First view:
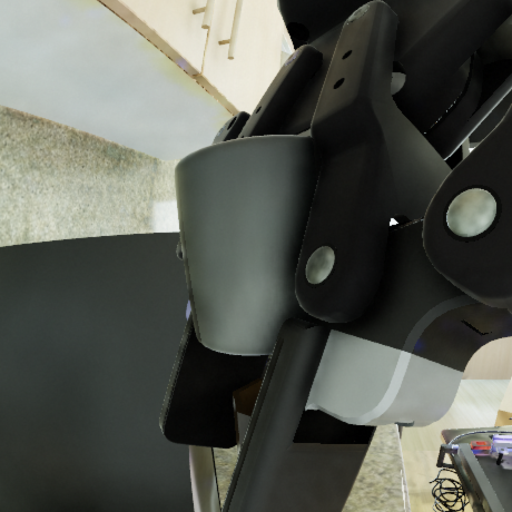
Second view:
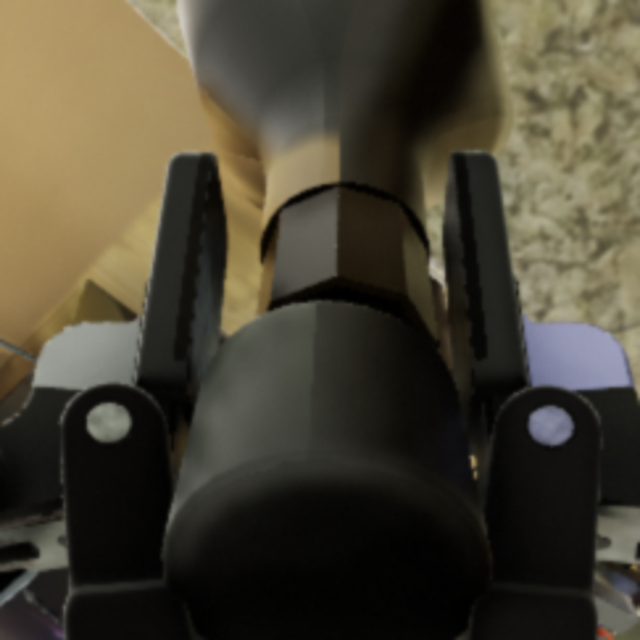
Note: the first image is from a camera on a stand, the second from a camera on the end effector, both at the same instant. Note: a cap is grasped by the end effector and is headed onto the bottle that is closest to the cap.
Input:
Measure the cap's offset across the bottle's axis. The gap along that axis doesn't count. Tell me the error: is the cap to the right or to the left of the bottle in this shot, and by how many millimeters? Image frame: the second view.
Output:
To the left, 2 millimeters

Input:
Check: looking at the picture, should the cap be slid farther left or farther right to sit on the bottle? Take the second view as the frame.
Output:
Farther right

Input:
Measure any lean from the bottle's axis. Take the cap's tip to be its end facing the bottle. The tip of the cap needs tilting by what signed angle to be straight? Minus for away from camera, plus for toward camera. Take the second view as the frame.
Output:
+8°

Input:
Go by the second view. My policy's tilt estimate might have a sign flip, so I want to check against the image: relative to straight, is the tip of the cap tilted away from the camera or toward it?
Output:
The tip is tilted away from the camera.

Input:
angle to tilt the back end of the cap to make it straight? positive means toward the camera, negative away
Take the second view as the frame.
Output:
-8°

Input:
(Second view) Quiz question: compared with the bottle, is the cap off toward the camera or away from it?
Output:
Toward it

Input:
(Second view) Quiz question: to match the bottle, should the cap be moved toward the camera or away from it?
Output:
Away from it
